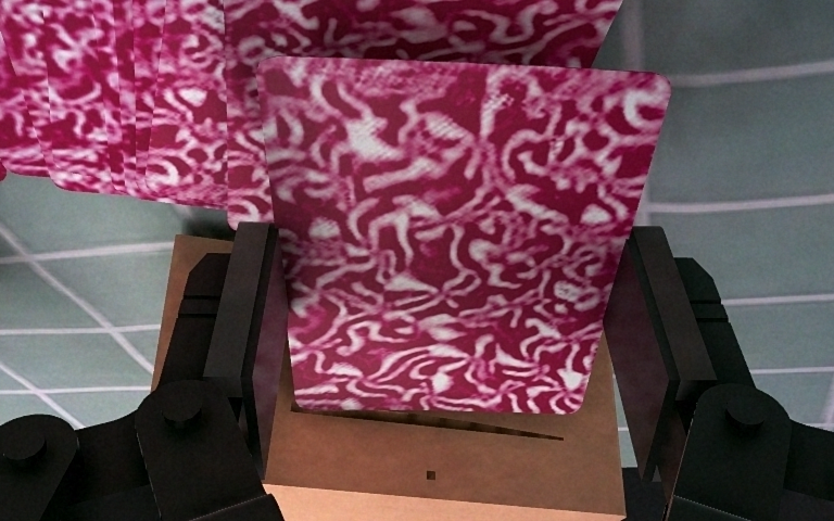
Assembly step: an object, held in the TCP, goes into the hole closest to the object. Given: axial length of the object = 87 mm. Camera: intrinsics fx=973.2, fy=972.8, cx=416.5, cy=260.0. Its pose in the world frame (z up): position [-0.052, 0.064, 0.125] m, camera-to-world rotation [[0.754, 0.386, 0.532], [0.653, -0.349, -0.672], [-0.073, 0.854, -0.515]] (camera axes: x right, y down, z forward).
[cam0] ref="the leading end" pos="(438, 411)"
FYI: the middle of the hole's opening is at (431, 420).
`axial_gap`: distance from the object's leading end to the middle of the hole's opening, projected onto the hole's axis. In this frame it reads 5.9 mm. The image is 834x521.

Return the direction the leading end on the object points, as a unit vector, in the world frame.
[0.64, -0.75, 0.17]

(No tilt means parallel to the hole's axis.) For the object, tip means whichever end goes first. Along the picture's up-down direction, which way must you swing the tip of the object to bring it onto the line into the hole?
Upward

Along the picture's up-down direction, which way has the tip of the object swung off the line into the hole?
Downward

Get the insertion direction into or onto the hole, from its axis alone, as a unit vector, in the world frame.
[0.44, -0.90, 0.00]

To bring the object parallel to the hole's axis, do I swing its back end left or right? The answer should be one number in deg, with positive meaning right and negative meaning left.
+13

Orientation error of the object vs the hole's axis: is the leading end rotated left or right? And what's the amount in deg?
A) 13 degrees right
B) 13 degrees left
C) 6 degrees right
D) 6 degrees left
A

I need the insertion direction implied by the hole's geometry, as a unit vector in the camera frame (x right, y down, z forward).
[-0.25, 0.48, 0.84]

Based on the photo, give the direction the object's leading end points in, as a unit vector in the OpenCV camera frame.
[-0.02, 0.65, 0.76]

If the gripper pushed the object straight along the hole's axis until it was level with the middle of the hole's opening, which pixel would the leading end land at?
(430, 421)
